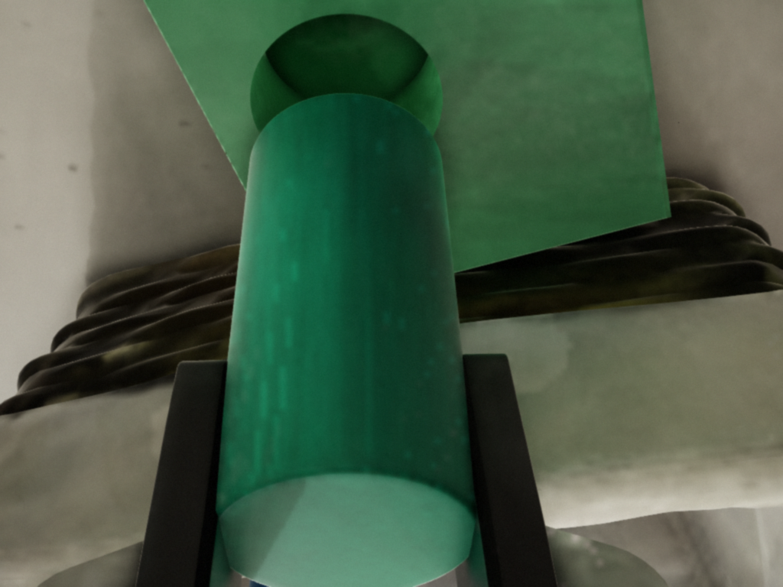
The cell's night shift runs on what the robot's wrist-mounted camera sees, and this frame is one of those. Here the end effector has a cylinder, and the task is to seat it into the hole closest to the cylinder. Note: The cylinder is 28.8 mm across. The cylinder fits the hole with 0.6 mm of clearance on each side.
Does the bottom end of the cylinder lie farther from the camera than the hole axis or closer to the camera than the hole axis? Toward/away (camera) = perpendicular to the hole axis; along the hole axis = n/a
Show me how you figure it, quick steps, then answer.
Leading end at (346, 171), hole at (346, 104)
Gap along the axis ≈ 11.4 mm
Pushed straight in, it lands at (346, 129)
Its miss has a component of 25.2 px farther from the camera
Scale that way ≈ 5.49 px/mm
Offset = 25.2 / 5.49 = 4.6 mm
Answer: Farther

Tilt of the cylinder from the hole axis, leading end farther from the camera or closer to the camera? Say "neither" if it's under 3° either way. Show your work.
Leading end at (346, 171)
50 mm back along its center line: (346, 459)
If it were straight, that would be at (345, 436)
The difference has a component of 24.4 px farther from the camera
At about 5.53 px/mm, that's 24.4 / 5.53 = 4.4 mm
Its rear end leans asin(4.4 / 50) = 5° that way, so its leading end points closer to the camera
Answer: Closer

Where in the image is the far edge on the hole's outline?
(346, 182)

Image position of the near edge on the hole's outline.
(347, 13)

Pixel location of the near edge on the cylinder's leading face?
(346, 91)

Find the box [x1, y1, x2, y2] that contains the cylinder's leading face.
[250, 91, 442, 239]

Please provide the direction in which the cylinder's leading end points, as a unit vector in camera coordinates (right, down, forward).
[-0.03, -0.74, 0.67]
